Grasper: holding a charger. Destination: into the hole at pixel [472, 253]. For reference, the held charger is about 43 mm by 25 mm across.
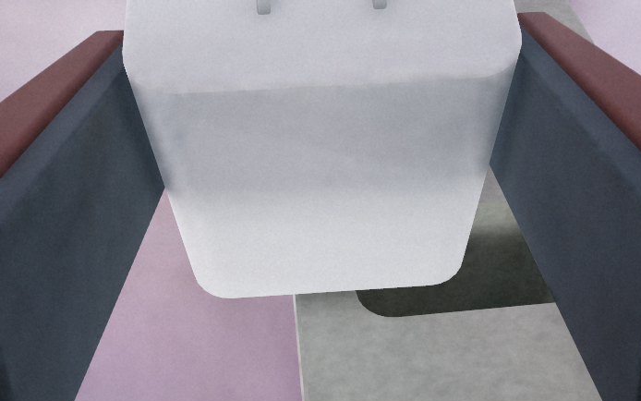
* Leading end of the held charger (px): (326, 226)
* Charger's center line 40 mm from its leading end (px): (322, 60)
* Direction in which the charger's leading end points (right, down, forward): [-0.02, 0.51, 0.86]
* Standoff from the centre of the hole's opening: 12.6 mm
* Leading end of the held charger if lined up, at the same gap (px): (479, 202)

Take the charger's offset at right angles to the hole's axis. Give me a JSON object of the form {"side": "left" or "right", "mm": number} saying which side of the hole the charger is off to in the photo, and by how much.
{"side": "left", "mm": 25.2}

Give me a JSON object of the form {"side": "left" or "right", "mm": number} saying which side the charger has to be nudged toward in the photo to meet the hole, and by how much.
{"side": "right", "mm": 25.2}

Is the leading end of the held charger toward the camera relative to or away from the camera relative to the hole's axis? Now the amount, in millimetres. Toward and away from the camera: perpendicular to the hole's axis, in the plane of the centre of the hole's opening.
Toward, 8.1 mm

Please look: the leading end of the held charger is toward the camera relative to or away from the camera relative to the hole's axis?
Toward

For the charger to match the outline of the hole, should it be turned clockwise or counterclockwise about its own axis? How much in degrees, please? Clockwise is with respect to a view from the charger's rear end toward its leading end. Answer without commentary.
Counterclockwise, 2°

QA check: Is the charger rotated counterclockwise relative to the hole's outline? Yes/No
No

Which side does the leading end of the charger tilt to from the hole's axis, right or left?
Left

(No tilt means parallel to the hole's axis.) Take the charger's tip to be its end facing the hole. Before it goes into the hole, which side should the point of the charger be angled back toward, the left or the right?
It should be angled back toward the right.

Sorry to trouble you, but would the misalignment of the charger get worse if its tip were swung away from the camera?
Yes

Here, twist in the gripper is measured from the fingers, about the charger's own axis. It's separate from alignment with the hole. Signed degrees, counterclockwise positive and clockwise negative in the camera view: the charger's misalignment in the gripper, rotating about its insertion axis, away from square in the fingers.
2°

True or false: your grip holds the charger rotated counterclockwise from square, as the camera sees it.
True

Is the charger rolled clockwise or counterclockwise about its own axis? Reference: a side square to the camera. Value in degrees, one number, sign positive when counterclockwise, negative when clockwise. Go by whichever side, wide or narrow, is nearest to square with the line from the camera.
+2
